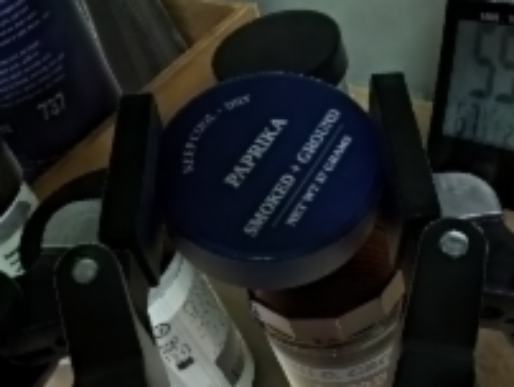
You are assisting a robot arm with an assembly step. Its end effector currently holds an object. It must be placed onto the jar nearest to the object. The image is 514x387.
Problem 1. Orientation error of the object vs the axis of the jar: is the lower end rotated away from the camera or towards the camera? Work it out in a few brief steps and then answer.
Lower end at [269, 190]
10 mm back along its center line: [267, 164]
If it were straight, that would be at [257, 159]
The difference has a component of 7.0 px towards the camera
At about 3.03 px/mm, that's 7.0 / 3.03 = 2.3 mm
Its back end leans asin(2.3 / 10) = 13° that way, so its lower end points away from the camera
Answer: Away

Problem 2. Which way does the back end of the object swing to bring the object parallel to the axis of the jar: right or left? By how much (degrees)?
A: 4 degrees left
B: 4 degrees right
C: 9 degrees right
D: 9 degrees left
D

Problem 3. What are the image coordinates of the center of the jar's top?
[322, 247]

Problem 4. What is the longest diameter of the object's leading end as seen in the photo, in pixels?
220 px

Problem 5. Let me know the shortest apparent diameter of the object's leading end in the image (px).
182 px

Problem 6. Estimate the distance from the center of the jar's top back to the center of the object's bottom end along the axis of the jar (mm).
24.3 mm

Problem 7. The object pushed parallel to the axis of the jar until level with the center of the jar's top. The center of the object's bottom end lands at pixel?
[294, 253]
